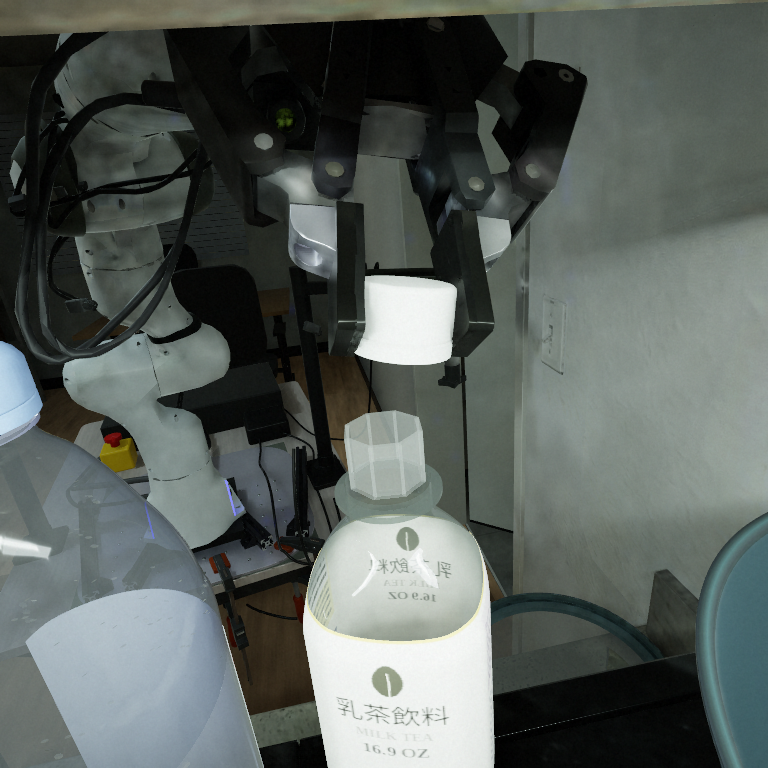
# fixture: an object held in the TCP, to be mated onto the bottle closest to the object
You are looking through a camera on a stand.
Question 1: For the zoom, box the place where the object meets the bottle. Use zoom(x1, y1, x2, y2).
zoom(190, 210, 470, 490)
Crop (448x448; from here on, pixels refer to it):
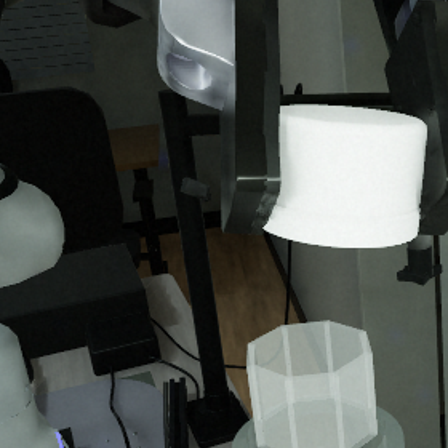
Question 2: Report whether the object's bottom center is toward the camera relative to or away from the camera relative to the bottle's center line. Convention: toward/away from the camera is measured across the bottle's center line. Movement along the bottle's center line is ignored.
away
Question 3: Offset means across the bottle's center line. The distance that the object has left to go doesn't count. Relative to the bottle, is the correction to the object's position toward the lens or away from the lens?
Toward the lens
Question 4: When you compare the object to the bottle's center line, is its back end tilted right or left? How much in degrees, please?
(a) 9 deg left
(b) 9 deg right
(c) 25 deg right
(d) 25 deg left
b
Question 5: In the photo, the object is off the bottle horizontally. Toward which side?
The right side
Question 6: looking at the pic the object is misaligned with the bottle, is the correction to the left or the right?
to the left
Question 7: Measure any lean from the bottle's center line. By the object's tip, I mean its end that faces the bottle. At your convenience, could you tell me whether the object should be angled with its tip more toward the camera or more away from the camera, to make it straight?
Away
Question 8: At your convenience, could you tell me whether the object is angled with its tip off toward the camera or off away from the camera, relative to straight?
Toward
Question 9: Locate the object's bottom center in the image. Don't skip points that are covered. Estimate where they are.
[336, 225]
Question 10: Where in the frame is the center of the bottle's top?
[307, 348]
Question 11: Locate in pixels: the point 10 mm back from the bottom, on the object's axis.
[341, 170]
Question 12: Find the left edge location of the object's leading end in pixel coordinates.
[256, 220]
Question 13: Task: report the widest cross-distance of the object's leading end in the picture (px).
162
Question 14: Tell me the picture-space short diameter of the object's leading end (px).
40
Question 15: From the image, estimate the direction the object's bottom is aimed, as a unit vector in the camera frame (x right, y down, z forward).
[-0.07, 0.95, 0.31]
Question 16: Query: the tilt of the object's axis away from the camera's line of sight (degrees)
76
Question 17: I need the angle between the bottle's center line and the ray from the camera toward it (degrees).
63
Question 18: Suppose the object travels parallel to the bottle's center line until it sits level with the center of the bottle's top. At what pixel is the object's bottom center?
[344, 325]
